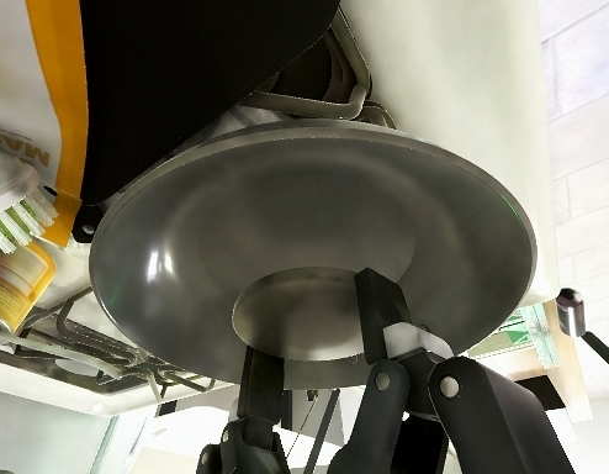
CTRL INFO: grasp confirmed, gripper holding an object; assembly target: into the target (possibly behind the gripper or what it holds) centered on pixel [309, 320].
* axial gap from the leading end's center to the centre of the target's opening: 2.6 mm
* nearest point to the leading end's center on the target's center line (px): (309, 325)
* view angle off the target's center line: 61 deg
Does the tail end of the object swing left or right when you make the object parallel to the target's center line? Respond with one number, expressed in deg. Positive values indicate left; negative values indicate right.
0
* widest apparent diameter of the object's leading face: 160 px
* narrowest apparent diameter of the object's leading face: 84 px
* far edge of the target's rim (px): (312, 388)
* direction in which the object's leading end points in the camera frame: [0.01, -0.70, 0.71]
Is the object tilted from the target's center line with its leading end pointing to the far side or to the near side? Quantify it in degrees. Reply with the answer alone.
0 deg
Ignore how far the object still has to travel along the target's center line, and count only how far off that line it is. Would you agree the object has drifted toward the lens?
Yes
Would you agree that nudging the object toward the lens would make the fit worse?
Yes
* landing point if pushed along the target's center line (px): (313, 311)
